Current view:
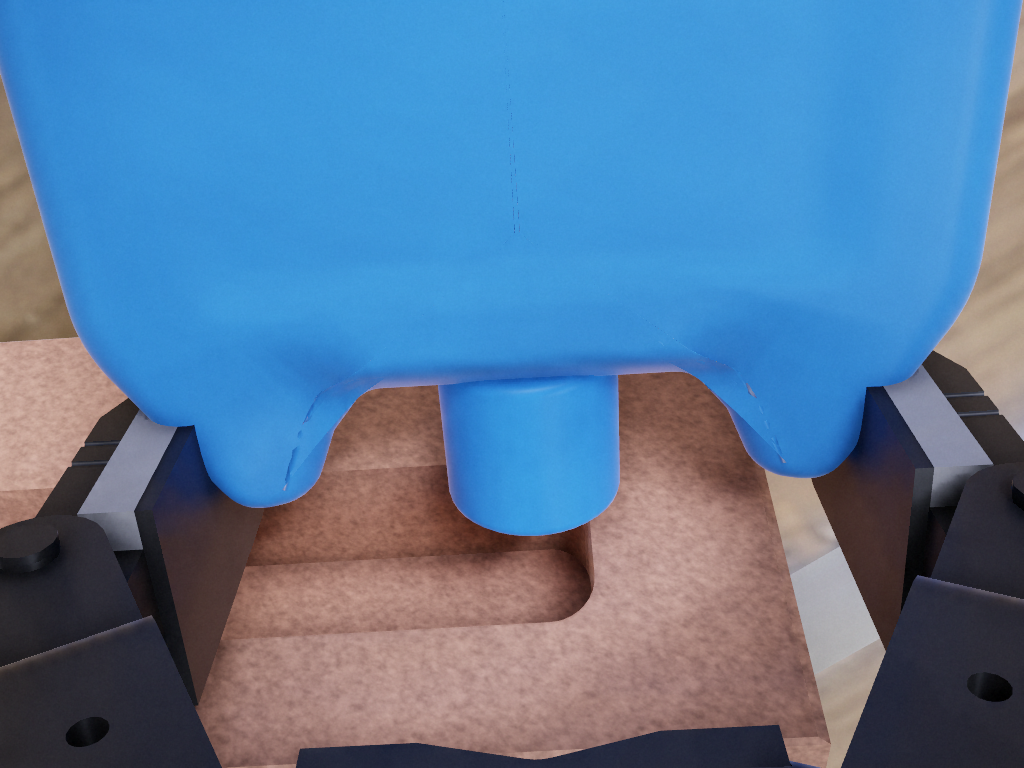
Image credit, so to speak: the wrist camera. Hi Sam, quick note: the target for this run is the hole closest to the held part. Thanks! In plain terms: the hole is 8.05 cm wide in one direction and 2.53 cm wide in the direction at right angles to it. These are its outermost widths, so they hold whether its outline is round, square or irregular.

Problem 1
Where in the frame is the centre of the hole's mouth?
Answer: [256, 551]
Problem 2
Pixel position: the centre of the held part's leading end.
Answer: [534, 487]
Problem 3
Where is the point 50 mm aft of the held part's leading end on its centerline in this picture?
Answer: [508, 46]
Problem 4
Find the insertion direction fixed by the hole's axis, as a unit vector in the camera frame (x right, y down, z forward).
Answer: [0.07, 0.74, 0.67]
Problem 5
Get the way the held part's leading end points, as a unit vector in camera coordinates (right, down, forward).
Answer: [0.06, 0.86, 0.51]
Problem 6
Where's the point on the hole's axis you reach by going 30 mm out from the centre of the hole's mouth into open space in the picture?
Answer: [194, 365]
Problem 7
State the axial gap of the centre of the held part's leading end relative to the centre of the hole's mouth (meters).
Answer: 0.0090 m
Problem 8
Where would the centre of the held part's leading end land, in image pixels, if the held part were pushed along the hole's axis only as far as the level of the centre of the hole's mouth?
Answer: [538, 538]
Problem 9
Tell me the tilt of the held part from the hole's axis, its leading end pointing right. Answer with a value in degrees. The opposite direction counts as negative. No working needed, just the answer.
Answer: -3.1
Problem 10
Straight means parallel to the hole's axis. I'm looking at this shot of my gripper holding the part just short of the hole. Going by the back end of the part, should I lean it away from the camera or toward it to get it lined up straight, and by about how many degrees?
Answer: Toward the camera, 11.2°
